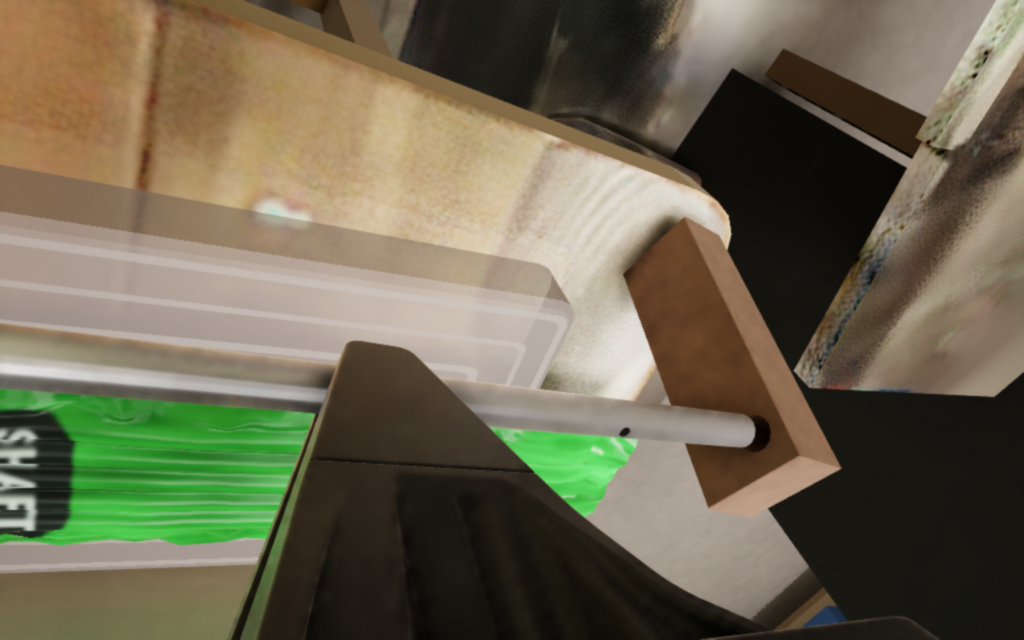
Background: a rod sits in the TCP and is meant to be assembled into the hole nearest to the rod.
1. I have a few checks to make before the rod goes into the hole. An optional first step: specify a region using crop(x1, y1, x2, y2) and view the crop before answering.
crop(650, 400, 820, 570)
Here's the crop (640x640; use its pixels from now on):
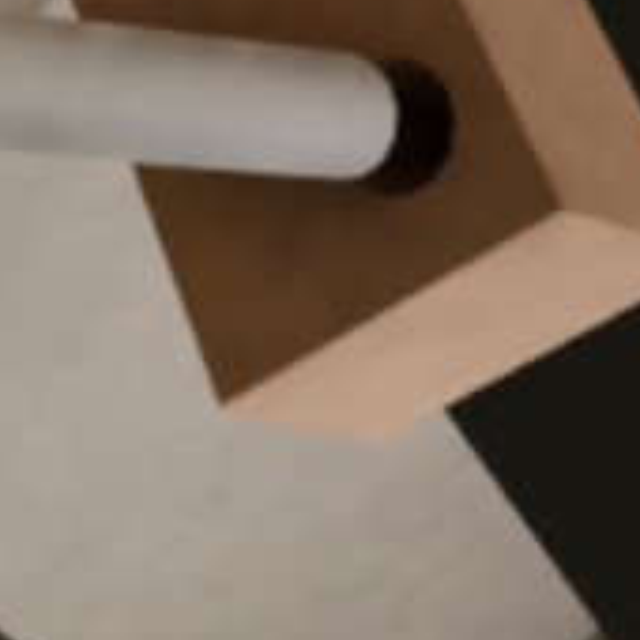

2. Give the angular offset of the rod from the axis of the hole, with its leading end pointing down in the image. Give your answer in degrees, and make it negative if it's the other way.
-7

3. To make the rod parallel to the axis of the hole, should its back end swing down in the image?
No

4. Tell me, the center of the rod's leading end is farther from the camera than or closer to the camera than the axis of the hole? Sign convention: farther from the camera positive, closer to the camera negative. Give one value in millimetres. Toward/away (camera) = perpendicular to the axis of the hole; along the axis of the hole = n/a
-2.0

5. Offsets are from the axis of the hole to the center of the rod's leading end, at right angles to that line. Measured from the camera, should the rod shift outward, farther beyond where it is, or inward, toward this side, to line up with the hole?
Outward
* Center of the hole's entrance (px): [391, 127]
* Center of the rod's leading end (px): [353, 116]
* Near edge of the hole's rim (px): [452, 146]
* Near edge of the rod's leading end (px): [406, 133]
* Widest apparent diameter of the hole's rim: 141 px
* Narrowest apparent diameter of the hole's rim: 122 px
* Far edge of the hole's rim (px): [333, 109]
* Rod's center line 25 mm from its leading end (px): [73, 88]
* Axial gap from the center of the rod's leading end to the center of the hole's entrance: 6.5 mm
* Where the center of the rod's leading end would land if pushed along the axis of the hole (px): [416, 136]
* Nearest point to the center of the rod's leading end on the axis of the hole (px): [328, 107]
